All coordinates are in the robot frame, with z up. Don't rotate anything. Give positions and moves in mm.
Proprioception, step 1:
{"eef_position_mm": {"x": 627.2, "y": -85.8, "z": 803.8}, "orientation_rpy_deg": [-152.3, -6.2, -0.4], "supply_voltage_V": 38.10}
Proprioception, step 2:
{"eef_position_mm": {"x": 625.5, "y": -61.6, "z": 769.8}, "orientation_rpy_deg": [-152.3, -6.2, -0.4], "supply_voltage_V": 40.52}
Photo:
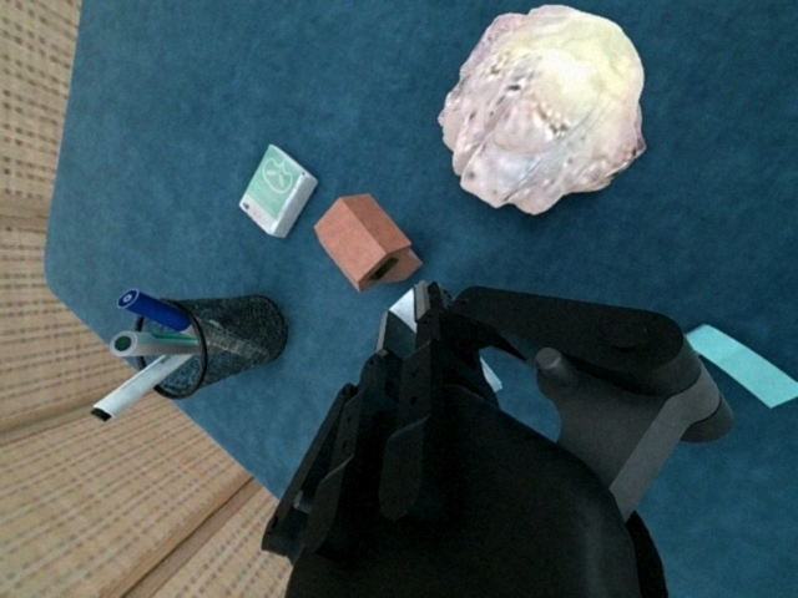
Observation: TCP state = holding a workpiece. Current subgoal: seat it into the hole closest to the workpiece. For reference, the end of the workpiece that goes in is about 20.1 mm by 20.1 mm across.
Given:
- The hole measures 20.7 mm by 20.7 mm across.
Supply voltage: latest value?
40.52 V
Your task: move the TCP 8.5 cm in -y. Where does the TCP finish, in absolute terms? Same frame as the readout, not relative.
{"x": 625.5, "y": -146.6, "z": 769.8}
